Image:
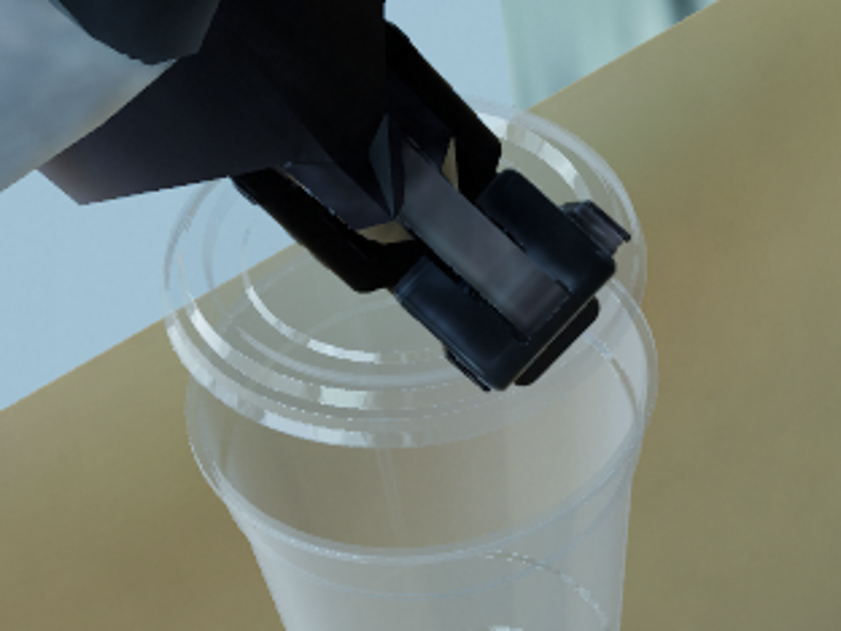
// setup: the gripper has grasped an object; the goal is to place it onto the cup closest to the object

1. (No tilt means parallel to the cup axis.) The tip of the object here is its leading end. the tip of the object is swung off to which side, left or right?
left

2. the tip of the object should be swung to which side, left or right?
right

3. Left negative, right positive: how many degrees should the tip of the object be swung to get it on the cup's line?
1.7°

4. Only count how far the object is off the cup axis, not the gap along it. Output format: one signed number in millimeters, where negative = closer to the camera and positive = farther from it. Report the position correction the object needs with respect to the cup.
-25.6

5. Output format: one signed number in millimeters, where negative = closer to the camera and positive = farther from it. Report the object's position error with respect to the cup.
25.6

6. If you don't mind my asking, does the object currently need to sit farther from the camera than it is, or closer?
closer
